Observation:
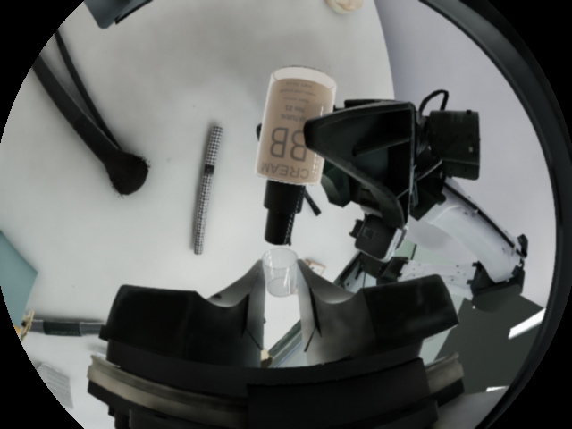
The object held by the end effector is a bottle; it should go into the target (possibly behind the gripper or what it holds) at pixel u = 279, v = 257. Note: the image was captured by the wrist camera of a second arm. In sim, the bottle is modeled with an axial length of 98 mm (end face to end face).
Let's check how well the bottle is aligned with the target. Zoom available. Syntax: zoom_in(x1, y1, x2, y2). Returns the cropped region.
zoom_in(190, 120, 370, 300)
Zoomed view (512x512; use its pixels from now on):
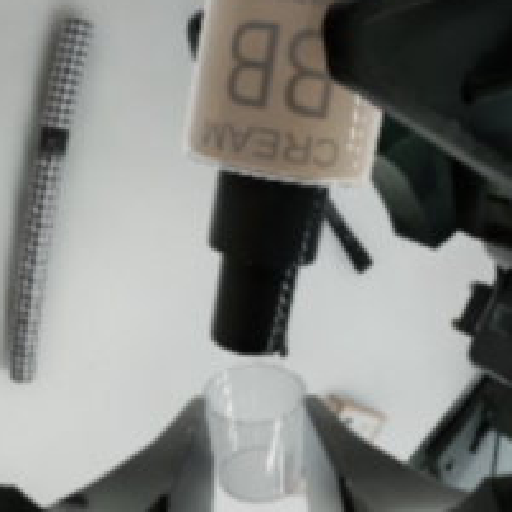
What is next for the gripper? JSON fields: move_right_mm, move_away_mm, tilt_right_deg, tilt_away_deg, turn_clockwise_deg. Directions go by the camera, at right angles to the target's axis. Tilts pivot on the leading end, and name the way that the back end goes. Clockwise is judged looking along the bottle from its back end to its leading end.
{"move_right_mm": 1.2, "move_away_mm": -2.9, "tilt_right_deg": -11, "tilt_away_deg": -8, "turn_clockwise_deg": 0}
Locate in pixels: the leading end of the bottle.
[246, 342]
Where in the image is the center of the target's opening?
[254, 391]
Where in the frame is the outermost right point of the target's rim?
[303, 388]
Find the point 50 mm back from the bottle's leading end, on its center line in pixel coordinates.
[285, 107]
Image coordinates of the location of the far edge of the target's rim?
[253, 364]
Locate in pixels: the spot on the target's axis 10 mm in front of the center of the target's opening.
[252, 353]
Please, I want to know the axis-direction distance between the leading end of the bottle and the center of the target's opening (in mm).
11.0 mm
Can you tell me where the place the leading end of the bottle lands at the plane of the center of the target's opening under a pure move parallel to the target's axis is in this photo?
[248, 383]
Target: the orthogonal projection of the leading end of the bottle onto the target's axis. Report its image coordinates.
[252, 349]
